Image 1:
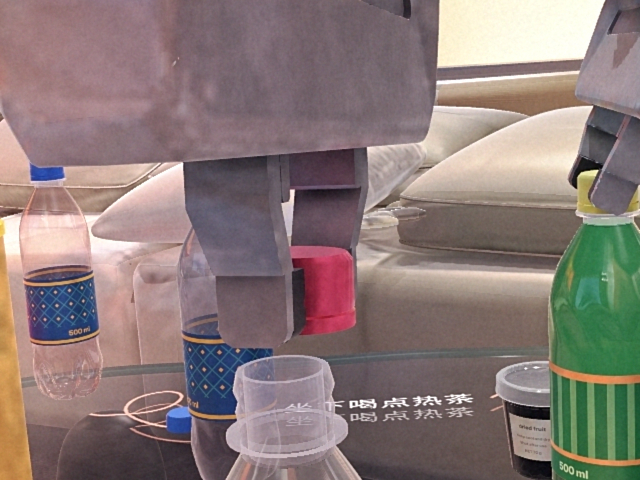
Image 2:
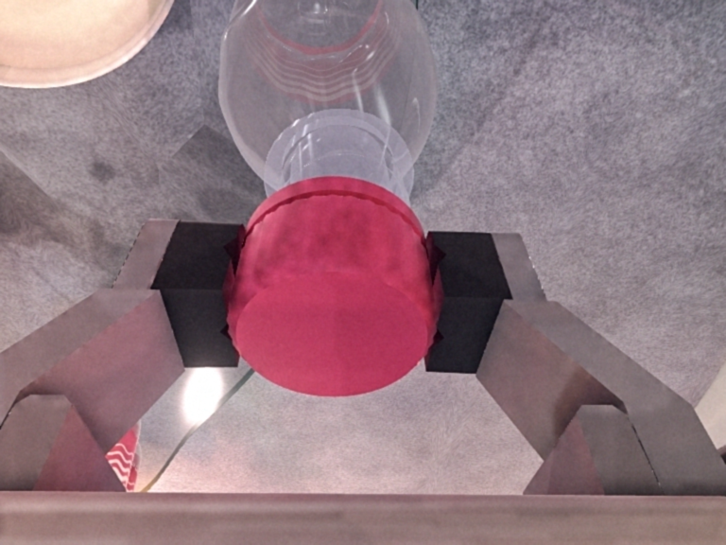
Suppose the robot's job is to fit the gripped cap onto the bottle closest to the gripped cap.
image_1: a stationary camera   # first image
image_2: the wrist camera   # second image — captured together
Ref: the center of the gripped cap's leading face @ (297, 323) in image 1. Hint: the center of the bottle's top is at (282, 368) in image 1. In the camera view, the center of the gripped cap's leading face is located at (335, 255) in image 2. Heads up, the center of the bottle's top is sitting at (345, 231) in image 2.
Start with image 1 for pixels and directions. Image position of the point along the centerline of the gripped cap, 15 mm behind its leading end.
(296, 267)
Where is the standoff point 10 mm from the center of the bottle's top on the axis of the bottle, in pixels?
(279, 332)
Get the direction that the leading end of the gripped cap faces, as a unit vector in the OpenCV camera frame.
[0.02, 0.99, 0.11]
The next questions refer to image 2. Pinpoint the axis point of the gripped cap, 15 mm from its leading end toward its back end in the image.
(333, 320)
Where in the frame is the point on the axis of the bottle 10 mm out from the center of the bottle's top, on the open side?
(349, 265)
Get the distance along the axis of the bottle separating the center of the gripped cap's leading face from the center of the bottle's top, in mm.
12 mm
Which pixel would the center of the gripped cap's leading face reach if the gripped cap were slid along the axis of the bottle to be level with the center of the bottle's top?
(332, 213)
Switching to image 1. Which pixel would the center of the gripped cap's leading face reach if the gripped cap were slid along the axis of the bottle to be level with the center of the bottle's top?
(300, 366)
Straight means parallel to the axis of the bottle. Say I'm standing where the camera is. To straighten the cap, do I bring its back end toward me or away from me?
Toward
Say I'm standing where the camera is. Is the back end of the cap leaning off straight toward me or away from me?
Away
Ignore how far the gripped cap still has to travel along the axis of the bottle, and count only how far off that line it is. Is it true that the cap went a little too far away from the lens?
Yes
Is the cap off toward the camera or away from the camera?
away from the camera
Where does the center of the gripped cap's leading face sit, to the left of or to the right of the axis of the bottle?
right
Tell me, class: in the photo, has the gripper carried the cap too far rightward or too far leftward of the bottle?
It has carried it too far rightward.
